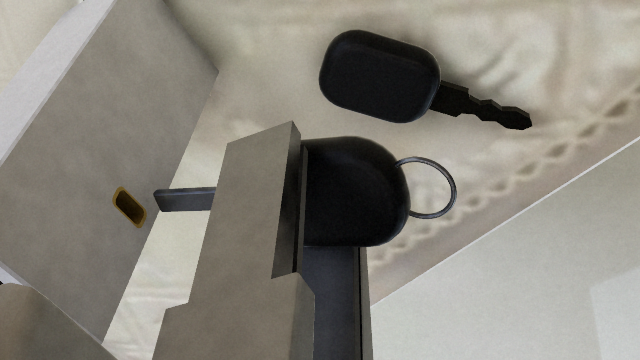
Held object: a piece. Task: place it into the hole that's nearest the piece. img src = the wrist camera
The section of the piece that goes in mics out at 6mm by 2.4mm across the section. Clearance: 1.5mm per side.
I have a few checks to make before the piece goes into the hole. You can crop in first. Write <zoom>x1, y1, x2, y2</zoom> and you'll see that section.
<zoom>70, 110, 230, 270</zoom>
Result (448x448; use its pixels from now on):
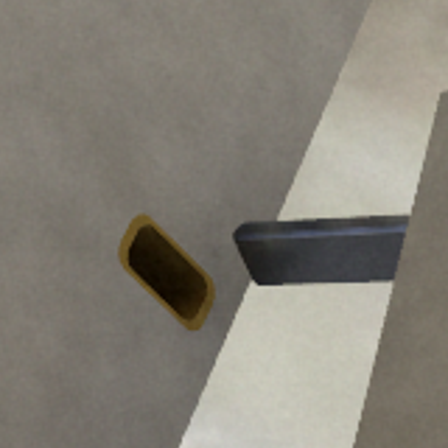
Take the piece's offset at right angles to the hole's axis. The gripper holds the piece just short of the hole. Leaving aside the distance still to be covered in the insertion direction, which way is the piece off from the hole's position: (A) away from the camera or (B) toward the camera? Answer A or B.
A
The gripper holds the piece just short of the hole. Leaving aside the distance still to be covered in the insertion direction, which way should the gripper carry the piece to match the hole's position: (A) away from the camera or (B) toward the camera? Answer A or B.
B
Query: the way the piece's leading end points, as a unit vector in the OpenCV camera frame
[-0.88, 0.05, 0.47]
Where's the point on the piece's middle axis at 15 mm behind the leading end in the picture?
[382, 248]
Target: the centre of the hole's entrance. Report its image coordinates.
[168, 272]
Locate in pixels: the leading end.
[246, 254]
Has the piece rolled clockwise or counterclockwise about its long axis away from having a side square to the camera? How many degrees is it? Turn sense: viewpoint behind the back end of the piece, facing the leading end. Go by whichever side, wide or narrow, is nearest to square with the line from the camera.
Counterclockwise, 32°
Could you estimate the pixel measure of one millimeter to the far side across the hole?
7.8
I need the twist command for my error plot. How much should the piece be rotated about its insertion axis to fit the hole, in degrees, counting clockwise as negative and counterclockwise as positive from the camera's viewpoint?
13°
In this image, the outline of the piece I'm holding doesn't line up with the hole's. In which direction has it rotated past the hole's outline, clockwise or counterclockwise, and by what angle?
Clockwise, 13°.
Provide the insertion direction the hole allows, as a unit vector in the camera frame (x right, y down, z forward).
[-0.84, 0.31, 0.45]
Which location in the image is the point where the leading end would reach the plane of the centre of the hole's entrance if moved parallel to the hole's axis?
[212, 268]
